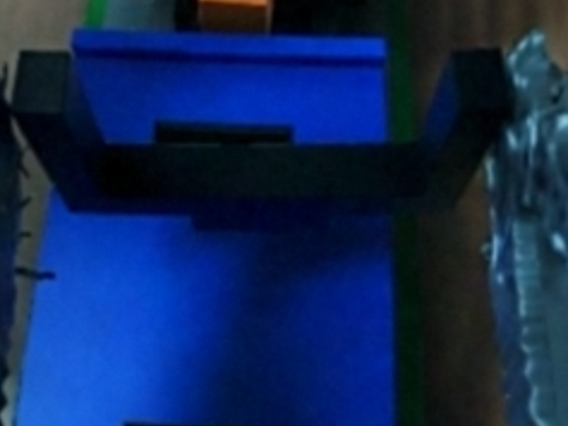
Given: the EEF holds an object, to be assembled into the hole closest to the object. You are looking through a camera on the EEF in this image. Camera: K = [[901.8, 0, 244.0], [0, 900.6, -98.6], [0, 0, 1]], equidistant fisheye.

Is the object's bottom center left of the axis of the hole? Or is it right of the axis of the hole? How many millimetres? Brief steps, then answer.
Bottom at (261, 210), hole at (221, 154)
Gap along the axis ≈ 10.8 mm
Pushed straight in, it lands at (261, 236)
Its miss has a component of 37.2 px right
Scale that way ≈ 6.14 px/mm
Offset = 37.2 / 6.14 = 6.1 mm
Answer: right, 6.1 mm

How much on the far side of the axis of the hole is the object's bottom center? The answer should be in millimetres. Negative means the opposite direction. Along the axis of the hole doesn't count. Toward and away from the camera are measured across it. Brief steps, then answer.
Bottom at (261, 210), hole at (221, 154)
Gap along the axis ≈ 10.8 mm
Pushed straight in, it lands at (261, 236)
Its miss has a component of 83.4 px towards the camera
Scale that way ≈ 5.51 px/mm
Offset = 83.4 / 5.51 = 15.1 mm
Answer: -15.1

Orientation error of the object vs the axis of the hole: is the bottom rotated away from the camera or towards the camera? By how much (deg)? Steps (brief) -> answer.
If it were straight, the object would be seen about 23° from end-on
It's seen about 19° from end-on
Its top leans 23 - 19 = 4° towards the camera, so its bottom points away from the camera
Answer: away, 4°

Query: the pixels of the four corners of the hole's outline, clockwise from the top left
(159, 125), (287, 131), (285, 183), (154, 177)

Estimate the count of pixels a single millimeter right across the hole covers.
6.0

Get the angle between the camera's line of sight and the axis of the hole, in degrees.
26°

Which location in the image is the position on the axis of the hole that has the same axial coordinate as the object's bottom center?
(219, 124)
